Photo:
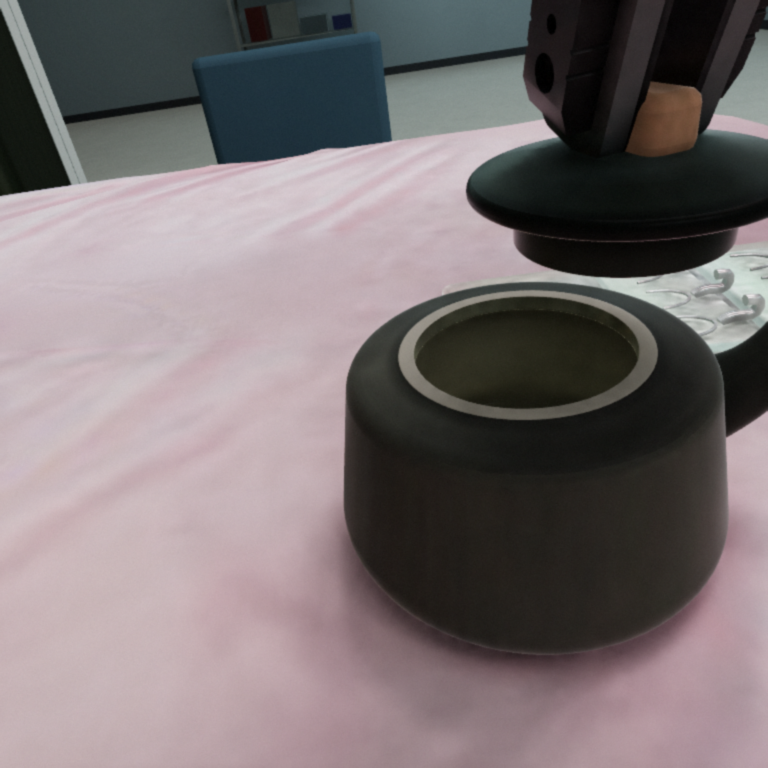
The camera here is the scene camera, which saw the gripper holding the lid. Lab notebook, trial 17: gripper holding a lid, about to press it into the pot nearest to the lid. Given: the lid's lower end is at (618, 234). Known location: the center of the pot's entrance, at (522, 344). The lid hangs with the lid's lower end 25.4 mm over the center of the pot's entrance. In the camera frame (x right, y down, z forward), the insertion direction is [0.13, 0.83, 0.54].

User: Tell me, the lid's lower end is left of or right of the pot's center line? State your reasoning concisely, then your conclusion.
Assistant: Bottom at (618, 234), pot at (522, 344)
Gap along the axis ≈ 25.4 mm
Pushed straight in, it lands at (609, 342)
Its miss has a component of 87.8 px right
Scale that way ≈ 4.55 px/mm
Offset = 87.8 / 4.55 = 19.3 mm
So: Right
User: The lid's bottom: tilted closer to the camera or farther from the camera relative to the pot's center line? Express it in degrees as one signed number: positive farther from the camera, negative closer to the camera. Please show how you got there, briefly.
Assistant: Bottom at (618, 234)
10 mm back along its center line: (622, 184)
If it were straight, that would be at (623, 184)
The difference has a component of 0.2 px closer to the camera
At about 1.57 px/mm, that's 0.2 / 1.57 = 0.1 mm
Its top leans asin(0.1 / 10) = 1° that way, so its bottom points farther from the camera
So: 1
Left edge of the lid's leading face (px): (513, 237)
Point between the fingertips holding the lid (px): (626, 91)
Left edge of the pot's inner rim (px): (415, 342)
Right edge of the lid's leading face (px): (734, 230)
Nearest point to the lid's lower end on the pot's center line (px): (521, 239)
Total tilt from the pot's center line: 1°
